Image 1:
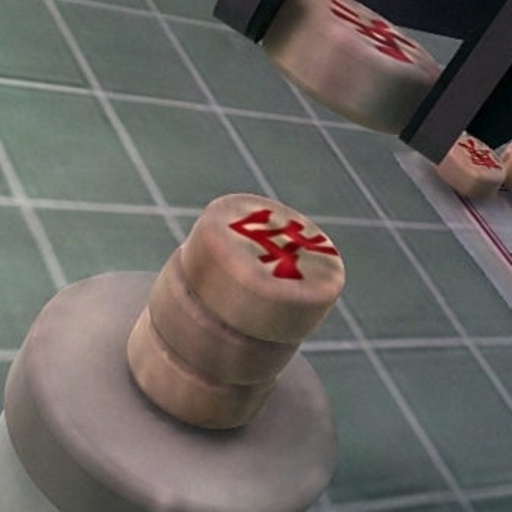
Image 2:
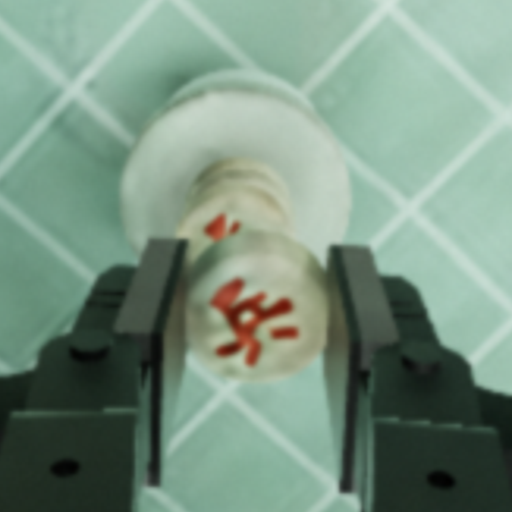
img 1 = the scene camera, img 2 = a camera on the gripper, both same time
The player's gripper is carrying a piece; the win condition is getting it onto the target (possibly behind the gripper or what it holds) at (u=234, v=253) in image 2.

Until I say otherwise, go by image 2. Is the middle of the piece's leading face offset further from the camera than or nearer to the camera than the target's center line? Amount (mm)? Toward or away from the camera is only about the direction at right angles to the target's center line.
5.0 mm nearer
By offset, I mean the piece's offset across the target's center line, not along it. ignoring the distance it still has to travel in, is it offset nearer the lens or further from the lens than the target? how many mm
nearer the lens, 5.0 mm
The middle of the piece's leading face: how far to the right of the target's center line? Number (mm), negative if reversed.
+4.6
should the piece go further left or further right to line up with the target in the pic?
further left
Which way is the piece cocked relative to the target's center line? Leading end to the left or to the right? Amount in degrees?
0°
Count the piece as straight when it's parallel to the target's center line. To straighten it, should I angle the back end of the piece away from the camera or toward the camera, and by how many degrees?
Toward the camera, 9 degrees
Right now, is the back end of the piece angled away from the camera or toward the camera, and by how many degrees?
Away from the camera, 9 degrees
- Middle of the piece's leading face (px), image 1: (334, 87)
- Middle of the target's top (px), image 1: (278, 243)
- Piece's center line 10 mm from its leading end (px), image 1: (371, 28)
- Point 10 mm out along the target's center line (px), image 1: (307, 195)
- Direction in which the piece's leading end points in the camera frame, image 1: [-0.53, 0.79, 0.30]
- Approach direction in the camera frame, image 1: [-0.49, 0.75, 0.45]
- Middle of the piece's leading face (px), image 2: (257, 290)
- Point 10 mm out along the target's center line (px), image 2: (232, 272)
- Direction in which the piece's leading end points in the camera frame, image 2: [-0.01, -0.35, 0.94]
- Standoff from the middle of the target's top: 30.0 mm
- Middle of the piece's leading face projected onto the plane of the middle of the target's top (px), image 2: (257, 230)
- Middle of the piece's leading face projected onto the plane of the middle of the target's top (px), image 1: (242, 240)
